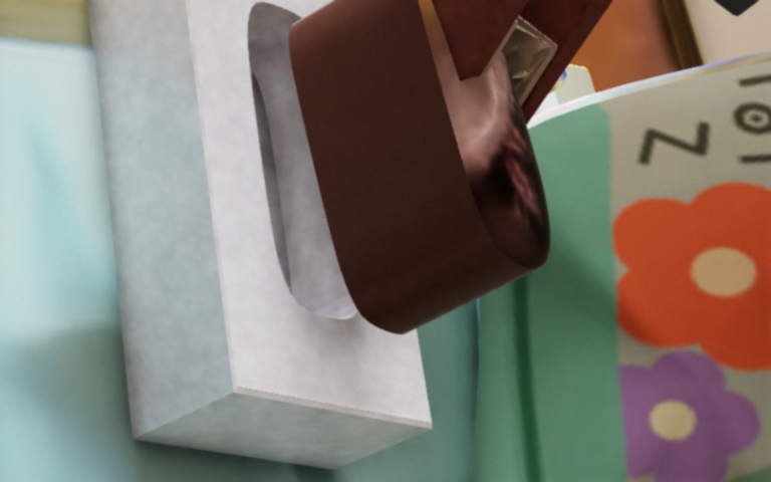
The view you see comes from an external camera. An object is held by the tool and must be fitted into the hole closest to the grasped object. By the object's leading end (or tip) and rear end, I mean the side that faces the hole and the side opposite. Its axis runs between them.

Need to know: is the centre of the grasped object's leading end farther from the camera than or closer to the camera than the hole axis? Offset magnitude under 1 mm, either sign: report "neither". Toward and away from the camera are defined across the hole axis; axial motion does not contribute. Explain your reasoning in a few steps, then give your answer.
Leading end at [348, 175], hole at [303, 156]
Gap along the axis ≈ 11.3 mm
Pushed straight in, it lands at [313, 193]
Its miss has a component of 8.7 px closer to the camera
Scale that way ≈ 2.56 px/mm
Offset = 8.7 / 2.56 = 3.4 mm
So: Closer
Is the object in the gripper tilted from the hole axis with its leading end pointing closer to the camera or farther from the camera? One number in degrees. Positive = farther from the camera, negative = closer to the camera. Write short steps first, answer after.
Leading end at [348, 175]
30 mm back along its center line: [454, 116]
If it were straight, that would be at [445, 122]
The difference has a component of 11.7 px farther from the camera
At about 2.41 px/mm, that's 11.7 / 2.41 = 4.9 mm
Its rear end leans asin(4.9 / 30) = 9° that way, so its leading end points closer to the camera
So: -9
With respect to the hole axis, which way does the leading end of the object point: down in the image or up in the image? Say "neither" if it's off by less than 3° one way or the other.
neither
